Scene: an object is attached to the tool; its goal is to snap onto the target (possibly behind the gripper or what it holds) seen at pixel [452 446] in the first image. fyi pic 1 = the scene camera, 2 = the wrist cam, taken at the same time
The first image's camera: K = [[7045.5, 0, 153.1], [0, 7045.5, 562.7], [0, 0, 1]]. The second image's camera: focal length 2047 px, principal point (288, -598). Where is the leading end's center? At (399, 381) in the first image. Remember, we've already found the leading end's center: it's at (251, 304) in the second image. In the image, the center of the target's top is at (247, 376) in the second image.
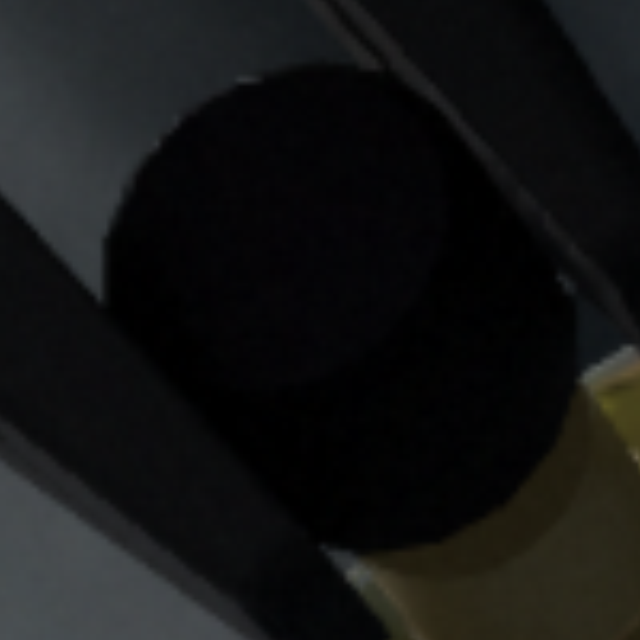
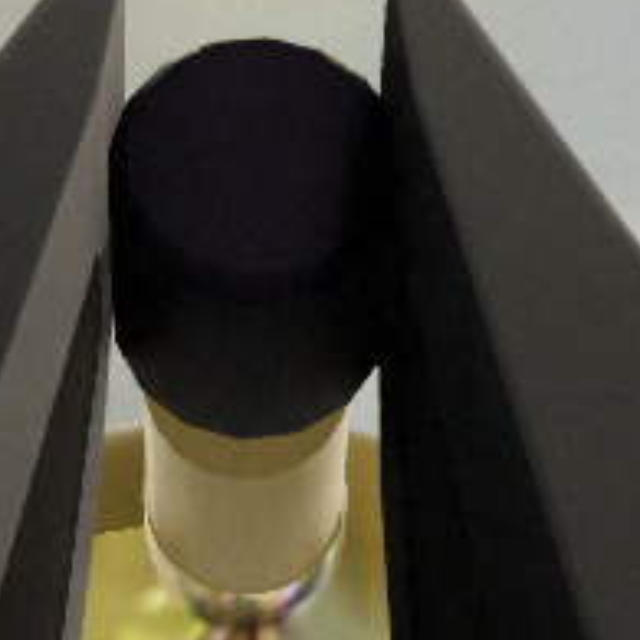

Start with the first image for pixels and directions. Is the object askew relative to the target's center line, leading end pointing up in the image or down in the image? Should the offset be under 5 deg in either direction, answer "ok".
ok

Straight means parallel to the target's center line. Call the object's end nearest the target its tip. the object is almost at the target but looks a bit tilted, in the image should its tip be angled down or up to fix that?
its tip should be angled up.

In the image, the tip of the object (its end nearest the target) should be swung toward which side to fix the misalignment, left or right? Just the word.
left

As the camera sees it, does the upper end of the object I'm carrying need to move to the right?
Yes
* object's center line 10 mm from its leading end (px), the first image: (315, 274)
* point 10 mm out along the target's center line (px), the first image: (380, 349)
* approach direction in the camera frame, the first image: [0.31, 0.36, 0.88]
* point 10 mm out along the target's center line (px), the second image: (249, 268)
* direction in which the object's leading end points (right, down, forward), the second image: [-0.03, 0.81, 0.59]
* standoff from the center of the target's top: 6.9 mm
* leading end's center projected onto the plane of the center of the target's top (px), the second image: (249, 378)
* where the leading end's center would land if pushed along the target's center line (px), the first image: (448, 447)
